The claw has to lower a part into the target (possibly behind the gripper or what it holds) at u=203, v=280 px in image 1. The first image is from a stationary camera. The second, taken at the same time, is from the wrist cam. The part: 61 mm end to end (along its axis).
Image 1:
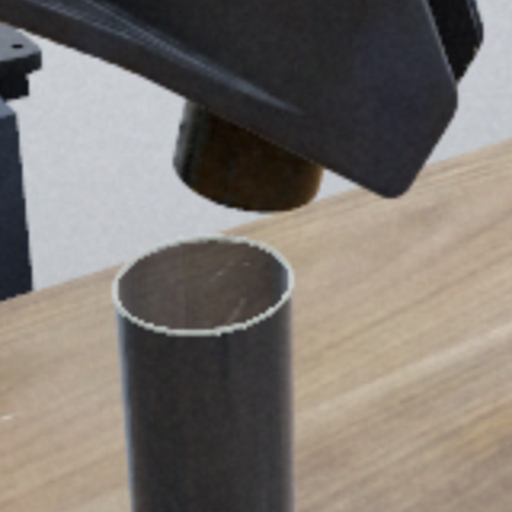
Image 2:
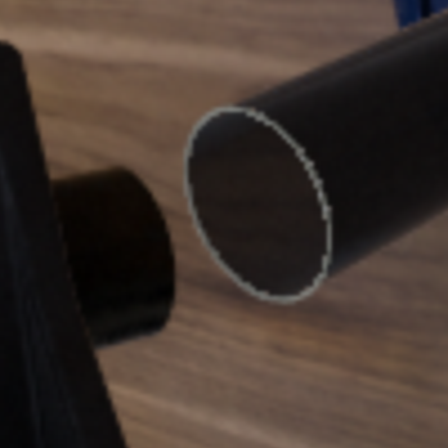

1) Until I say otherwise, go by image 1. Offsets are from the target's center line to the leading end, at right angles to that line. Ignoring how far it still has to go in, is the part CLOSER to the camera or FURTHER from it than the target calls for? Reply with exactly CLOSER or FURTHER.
FURTHER
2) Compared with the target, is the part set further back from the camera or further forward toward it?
Further back
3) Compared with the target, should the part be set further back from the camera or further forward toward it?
Further forward
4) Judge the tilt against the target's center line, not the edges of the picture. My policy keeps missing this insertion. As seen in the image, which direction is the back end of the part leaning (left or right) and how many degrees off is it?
Right, 13 degrees
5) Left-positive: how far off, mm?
-4.9 mm
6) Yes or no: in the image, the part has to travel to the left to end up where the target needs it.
Yes
